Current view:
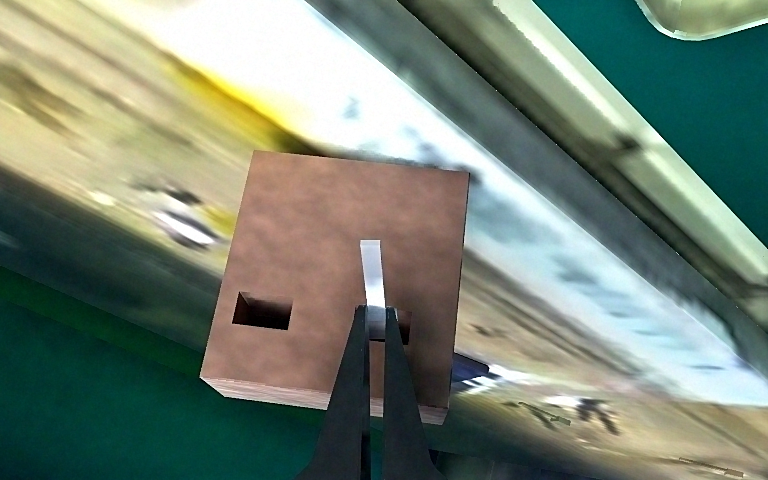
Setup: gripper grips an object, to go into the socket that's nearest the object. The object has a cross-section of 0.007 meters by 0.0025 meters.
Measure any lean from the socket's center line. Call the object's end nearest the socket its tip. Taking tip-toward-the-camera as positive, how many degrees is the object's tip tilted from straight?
12.3 degrees

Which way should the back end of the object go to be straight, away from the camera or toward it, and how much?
Toward the camera, 12.3 degrees.

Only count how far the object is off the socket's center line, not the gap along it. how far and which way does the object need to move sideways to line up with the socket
0.7 mm right

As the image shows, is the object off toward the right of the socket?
No

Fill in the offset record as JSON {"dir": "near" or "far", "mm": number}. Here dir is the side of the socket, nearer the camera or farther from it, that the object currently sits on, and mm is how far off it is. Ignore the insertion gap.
{"dir": "near", "mm": 3.7}

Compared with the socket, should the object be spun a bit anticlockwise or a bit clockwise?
clockwise
